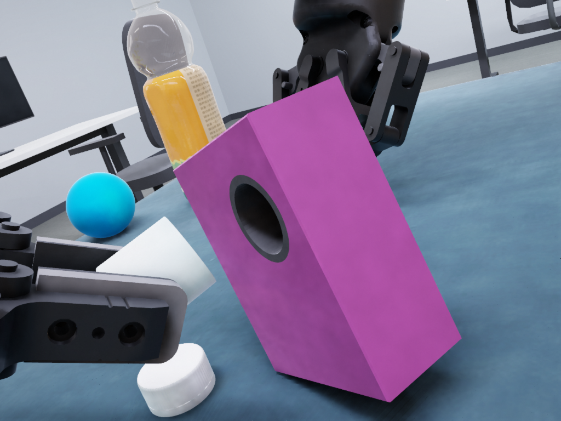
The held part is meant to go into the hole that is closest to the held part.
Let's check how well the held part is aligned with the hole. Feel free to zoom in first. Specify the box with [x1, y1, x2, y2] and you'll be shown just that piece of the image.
[140, 130, 320, 310]
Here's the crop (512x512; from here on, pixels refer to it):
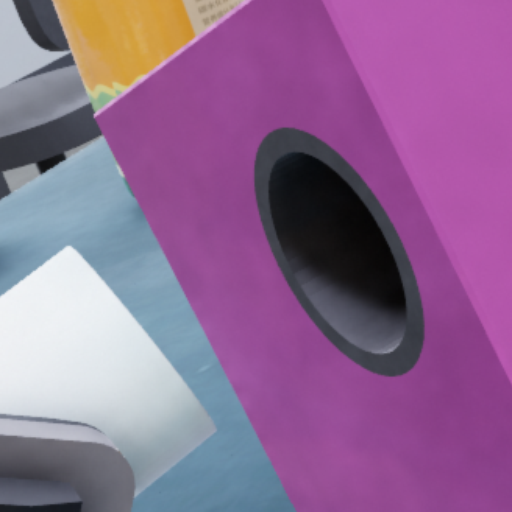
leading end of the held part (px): [143, 338]
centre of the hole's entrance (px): [334, 254]
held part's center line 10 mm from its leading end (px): [66, 397]
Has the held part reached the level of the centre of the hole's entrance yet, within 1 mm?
no
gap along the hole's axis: 25.4 mm
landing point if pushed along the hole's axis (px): [333, 235]
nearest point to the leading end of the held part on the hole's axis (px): [147, 357]
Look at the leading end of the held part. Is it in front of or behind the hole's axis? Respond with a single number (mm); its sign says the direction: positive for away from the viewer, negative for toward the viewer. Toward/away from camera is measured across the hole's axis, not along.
-2.0
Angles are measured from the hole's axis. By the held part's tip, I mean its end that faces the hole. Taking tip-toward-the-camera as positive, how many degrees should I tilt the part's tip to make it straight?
-15 degrees
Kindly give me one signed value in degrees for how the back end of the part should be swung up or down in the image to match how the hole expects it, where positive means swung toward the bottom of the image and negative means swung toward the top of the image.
-10°
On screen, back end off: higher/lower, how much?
Lower, 10°
